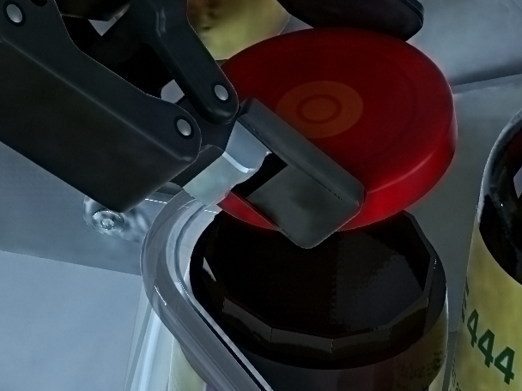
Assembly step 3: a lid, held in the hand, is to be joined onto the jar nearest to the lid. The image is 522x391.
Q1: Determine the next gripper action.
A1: Swing the lid's top 12 degrees to the right, pivoting on its lower end. Shift the lid 0.0033 m to the right and 0.0033 m further from the camera. Then push it straight on.
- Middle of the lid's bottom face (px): [323, 144]
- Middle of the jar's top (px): [320, 255]
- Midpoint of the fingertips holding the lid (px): [389, 141]
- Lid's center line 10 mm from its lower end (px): [319, 112]
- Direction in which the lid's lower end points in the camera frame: [0.13, 0.74, 0.66]
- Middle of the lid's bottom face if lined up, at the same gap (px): [338, 137]
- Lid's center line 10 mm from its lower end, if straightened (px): [328, 112]
